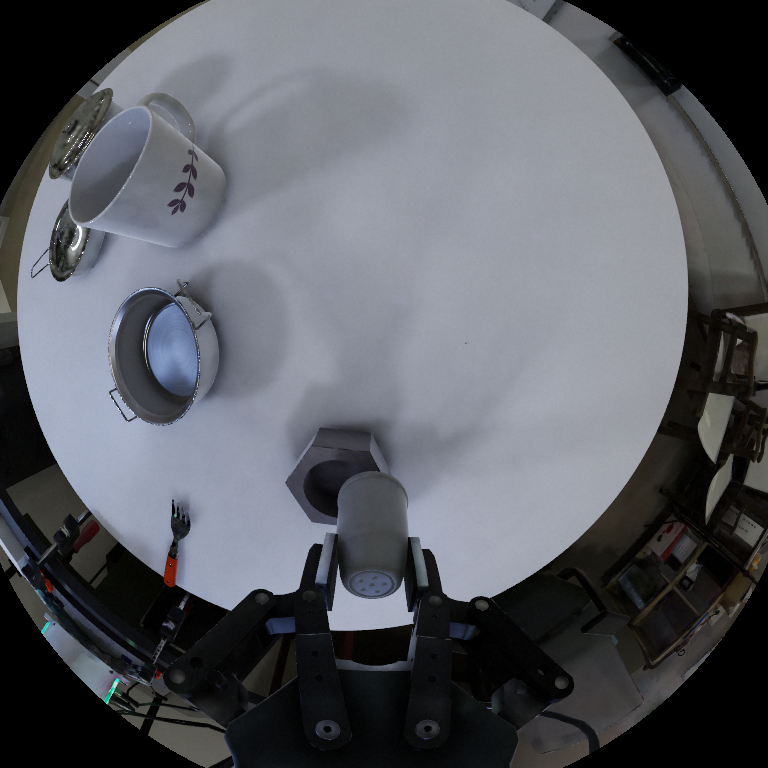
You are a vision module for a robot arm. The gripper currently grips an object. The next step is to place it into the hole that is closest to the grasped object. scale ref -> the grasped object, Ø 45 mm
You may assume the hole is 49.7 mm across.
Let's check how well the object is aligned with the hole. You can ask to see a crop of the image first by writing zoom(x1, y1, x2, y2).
zoom(290, 400, 520, 630)
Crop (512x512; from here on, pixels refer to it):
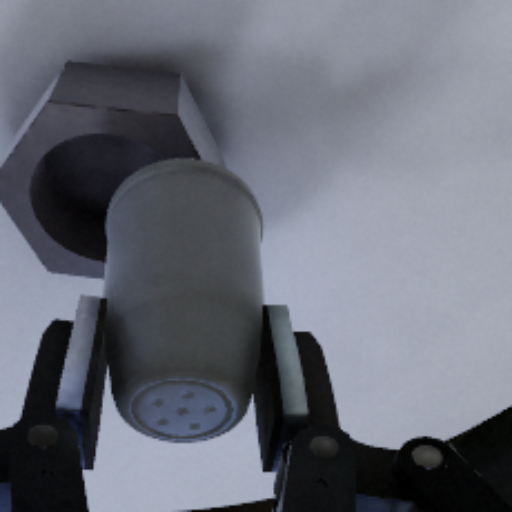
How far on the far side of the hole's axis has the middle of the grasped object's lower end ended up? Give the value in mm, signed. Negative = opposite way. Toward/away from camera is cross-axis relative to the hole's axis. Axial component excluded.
-6
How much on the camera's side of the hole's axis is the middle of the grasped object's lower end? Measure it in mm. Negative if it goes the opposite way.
+6
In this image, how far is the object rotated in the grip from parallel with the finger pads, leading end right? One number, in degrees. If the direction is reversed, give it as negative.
+0.5
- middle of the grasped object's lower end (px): (184, 222)
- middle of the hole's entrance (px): (106, 202)
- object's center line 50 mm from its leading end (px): (182, 341)
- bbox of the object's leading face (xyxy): [107, 156, 261, 281]
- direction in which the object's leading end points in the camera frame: [-0.02, -0.20, 0.98]
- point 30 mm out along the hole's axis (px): (94, 261)
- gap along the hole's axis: 14 mm
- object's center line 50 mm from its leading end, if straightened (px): (181, 345)
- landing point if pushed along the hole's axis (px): (185, 196)
